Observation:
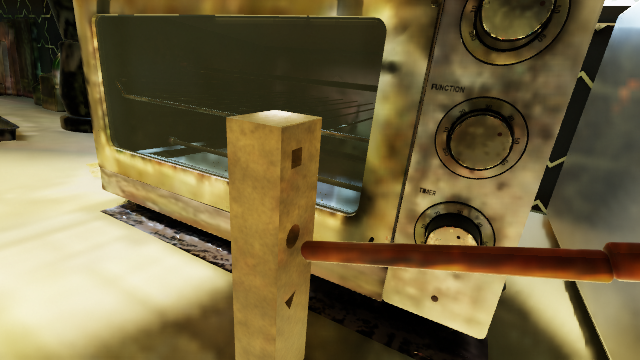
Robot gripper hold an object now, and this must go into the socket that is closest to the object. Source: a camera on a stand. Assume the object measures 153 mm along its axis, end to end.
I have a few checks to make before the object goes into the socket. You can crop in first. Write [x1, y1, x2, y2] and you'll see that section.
[260, 210, 370, 320]
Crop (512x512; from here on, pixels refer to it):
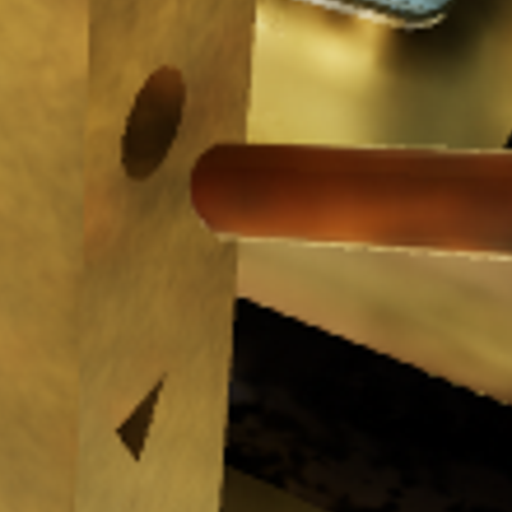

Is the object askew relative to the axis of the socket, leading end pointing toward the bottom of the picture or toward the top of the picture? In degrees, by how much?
14.4 deg down

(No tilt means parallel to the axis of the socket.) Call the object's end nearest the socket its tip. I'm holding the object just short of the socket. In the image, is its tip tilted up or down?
Down

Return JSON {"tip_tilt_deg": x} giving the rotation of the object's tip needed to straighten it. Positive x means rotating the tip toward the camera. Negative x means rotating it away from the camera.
{"tip_tilt_deg": 12.4}

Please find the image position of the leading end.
[208, 187]

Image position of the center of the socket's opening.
[154, 122]

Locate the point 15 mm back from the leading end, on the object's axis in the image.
[342, 193]

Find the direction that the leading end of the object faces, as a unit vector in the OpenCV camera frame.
[-0.85, 0.09, 0.51]

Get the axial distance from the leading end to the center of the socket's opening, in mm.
8.3

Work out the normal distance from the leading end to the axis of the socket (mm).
4.2
